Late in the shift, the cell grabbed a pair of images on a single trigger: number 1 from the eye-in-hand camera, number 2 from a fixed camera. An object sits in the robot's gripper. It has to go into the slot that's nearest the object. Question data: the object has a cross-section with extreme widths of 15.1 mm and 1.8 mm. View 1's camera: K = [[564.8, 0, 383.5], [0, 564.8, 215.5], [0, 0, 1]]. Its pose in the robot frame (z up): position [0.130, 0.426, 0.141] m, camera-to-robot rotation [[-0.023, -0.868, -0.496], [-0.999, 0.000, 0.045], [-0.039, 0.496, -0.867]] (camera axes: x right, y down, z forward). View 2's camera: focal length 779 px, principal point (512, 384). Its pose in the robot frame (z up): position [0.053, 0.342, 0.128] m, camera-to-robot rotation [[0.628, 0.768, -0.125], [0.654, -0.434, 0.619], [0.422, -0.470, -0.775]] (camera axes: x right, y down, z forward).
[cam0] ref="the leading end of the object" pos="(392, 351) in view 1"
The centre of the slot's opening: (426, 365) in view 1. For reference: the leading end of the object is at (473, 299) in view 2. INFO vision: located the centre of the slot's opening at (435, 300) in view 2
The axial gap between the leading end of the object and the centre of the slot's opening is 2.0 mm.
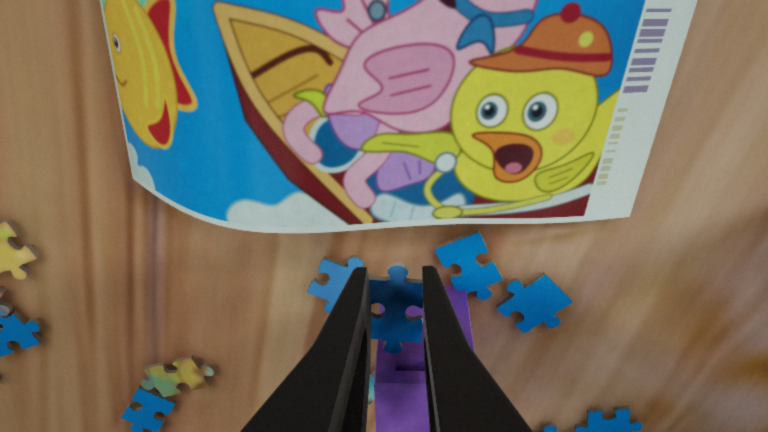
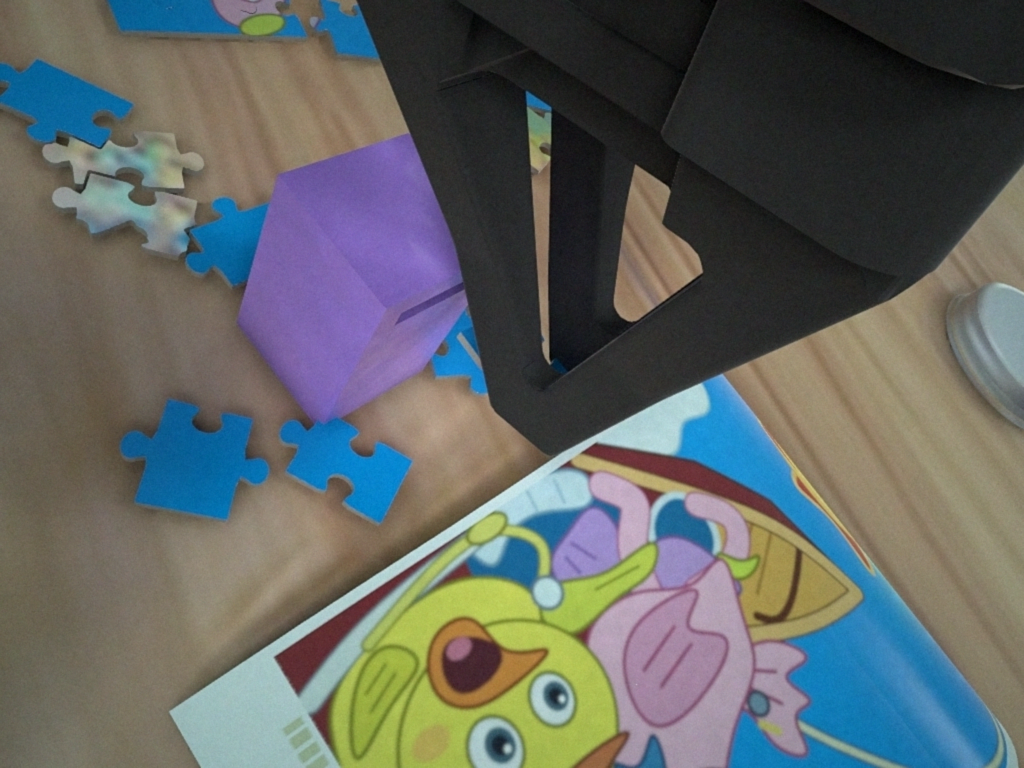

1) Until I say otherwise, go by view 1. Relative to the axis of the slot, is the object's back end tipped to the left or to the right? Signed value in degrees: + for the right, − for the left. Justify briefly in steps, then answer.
Leading end at (392, 351)
30 mm back along its center line: (398, 264)
If it were straight, that would be at (390, 262)
The difference has a component of 7.9 px to the right
At about 3.95 px/mm, that's 7.9 / 3.95 = 2.0 mm
Its back end leans asin(2.0 / 30) = 4° that way, so its leading end points to the left
Answer: 4
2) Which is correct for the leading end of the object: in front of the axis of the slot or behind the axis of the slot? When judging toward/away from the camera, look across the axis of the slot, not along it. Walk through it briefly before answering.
View 1: leading end at (392, 351), slot at (426, 365)
View 2: leading end at (473, 299), slot at (435, 300)
Let g be the gap along the axis, d the offset away from view 1's camera, and s the offset to the right in view 1
s ≈ -9.4 mm
In view 1 it looks 3.5 mm out along the axis: 0.71 g + 0.7 d + 0.03 s = 3.5
In view 2 it looks 4.2 mm out along the axis: 0.96 g + 0.21 d - 0.16 s = 4.2
Solving: g = 2.1 mm, d = 3.3 mm
Answer: behind
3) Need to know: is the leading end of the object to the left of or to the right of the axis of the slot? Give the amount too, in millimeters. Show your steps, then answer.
Leading end at (392, 351), slot at (426, 365)
Gap along the axis ≈ 2.0 mm
Pushed straight in, it lands at (392, 356)
Its miss has a component of 33.8 px to the left
Scale that way ≈ 3.59 px/mm
Offset = 33.8 / 3.59 = 9.4 mm
Answer: left, 9.4 mm
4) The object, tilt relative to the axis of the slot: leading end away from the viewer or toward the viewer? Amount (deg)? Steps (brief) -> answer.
If it were straight, the object would be seen about 47° from end-on
It's seen about 46° from end-on
Its back end leans 47 - 46 = 1° toward the viewer, so its leading end points away from the viewer
Answer: away, 1°
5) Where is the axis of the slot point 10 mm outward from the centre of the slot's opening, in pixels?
(426, 338)
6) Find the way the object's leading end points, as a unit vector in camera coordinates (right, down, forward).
[-0.04, 0.86, 0.51]
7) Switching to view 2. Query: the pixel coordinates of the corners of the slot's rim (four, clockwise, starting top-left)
(401, 313), (474, 275), (466, 288), (393, 325)
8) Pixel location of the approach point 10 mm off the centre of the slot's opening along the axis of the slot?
(471, 344)
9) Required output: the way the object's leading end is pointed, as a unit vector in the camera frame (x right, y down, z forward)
[-0.59, -0.79, 0.17]
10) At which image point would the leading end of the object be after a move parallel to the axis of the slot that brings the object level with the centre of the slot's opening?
(466, 291)
